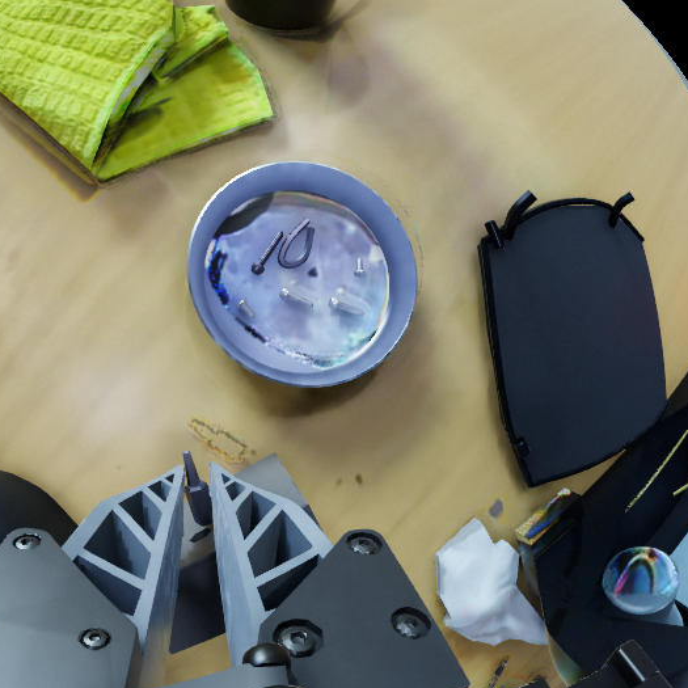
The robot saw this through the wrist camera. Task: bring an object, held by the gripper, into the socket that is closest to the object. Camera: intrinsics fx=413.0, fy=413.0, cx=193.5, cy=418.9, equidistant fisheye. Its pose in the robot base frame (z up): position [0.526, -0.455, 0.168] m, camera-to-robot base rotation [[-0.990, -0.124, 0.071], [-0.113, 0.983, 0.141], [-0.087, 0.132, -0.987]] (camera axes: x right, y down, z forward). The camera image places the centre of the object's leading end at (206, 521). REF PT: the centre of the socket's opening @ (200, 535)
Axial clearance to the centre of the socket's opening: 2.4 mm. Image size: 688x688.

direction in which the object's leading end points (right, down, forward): [0.28, 0.91, 0.31]
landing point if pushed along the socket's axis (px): (210, 527)
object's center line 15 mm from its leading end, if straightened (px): (182, 480)
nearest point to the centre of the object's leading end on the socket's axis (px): (196, 528)

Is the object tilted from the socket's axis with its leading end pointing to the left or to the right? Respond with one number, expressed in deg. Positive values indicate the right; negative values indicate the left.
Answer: -11

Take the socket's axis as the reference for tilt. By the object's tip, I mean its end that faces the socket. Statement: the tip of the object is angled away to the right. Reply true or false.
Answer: false

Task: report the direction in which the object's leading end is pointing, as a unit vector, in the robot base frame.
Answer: [-0.37, 0.91, -0.21]

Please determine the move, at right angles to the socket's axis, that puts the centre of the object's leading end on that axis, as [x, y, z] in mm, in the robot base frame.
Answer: [2.8, 2.1, 2.4]

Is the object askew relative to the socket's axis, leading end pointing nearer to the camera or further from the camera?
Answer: further

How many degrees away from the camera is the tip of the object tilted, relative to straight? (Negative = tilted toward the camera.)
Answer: 16°

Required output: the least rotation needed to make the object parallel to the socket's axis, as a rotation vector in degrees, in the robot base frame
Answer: [10, 7, 15]
